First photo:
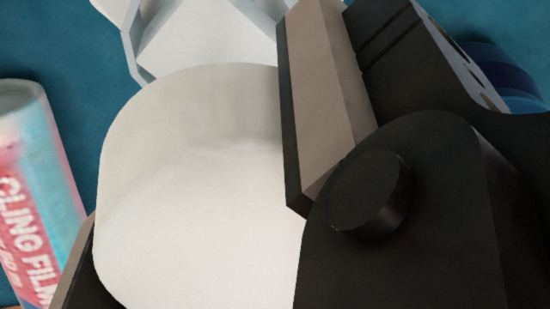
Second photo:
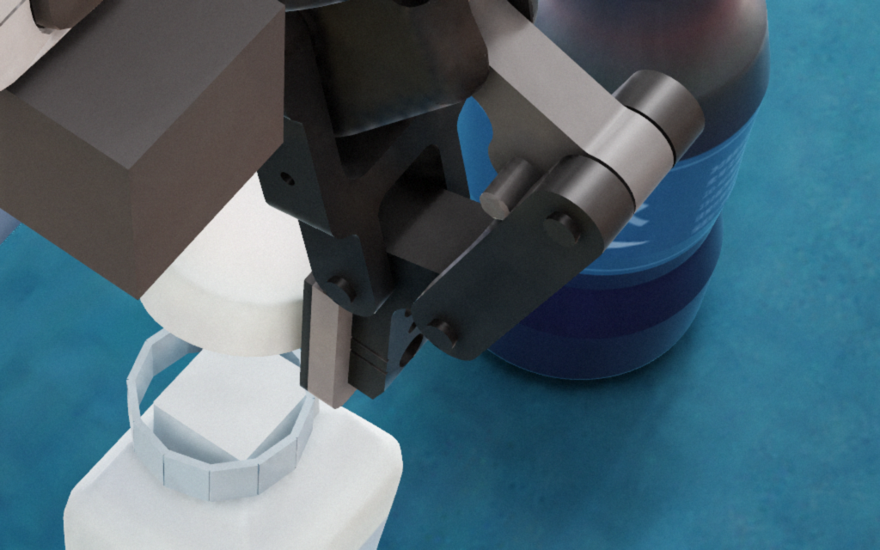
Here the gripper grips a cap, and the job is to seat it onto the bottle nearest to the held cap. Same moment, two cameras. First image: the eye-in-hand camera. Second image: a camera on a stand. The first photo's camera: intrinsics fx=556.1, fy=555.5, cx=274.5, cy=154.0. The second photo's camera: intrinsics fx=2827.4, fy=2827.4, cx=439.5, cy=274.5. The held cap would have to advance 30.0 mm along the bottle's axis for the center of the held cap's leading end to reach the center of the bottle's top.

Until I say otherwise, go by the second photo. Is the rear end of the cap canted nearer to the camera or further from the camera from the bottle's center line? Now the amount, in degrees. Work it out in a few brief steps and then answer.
Leading end at (244, 274)
10 mm back along its center line: (252, 235)
If it were straight, that would be at (245, 240)
The difference has a component of 6.3 px further from the camera
At about 5.23 px/mm, that's 6.3 / 5.23 = 1.2 mm
Its rear end leans asin(1.2 / 10) = 7° that way, so its leading end points nearer to the camera
Answer: 7° further
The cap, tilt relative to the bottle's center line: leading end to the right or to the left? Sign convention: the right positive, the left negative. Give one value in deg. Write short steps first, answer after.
Leading end at (244, 274)
10 mm back along its center line: (252, 235)
If it were straight, that would be at (245, 240)
The difference has a component of 6.8 px to the right
At about 6.25 px/mm, that's 6.8 / 6.25 = 1.1 mm
Its rear end leans asin(1.1 / 10) = 6° that way, so its leading end points to the left
Answer: -6
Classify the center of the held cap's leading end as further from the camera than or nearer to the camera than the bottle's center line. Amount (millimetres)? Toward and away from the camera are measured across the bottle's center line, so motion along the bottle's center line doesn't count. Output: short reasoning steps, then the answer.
The second photo: leading end at (244, 274), bottle at (222, 388)
The first photo: leading end at (236, 173), bottle at (215, 48)
Let g be the gap along the axis, d the offset away from the second photo's camera, and s the offset to the right in the second photo
s ≈ 3.4 mm
In the second photo it looks 18.8 mm out along the axis: 0.5 g + 0.87 d - 0.01 s = 18.8
In the first photo it looks 4.7 mm across the axis (right is positive): 1.0 d + 0.06 s = 4.7
Solving: g = 29.8 mm, d = 4.5 mm
Answer: 4.5 mm further
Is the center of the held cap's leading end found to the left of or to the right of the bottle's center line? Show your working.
Leading end at (244, 274), bottle at (222, 388)
Gap along the axis ≈ 30.0 mm
Pushed straight on, it lands at (242, 366)
Its miss has a component of 19.9 px to the right
Scale that way ≈ 5.84 px/mm
Offset = 19.9 / 5.84 = 3.4 mm
Answer: right
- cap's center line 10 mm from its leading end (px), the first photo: (244, 231)
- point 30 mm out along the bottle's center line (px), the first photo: (204, 150)
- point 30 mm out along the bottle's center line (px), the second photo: (223, 296)
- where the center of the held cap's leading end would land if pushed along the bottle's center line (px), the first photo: (240, 68)
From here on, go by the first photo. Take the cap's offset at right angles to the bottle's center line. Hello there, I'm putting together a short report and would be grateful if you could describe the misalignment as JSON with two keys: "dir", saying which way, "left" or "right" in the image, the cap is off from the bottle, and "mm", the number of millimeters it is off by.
{"dir": "right", "mm": 4.5}
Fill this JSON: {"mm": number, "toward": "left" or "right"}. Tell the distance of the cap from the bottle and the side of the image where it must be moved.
{"mm": 4.5, "toward": "left"}
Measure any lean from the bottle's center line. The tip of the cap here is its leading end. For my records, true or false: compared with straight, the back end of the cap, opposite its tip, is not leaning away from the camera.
False
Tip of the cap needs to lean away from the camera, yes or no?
Yes
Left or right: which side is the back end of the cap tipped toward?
Right
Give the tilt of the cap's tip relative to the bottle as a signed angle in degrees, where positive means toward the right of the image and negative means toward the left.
-7°
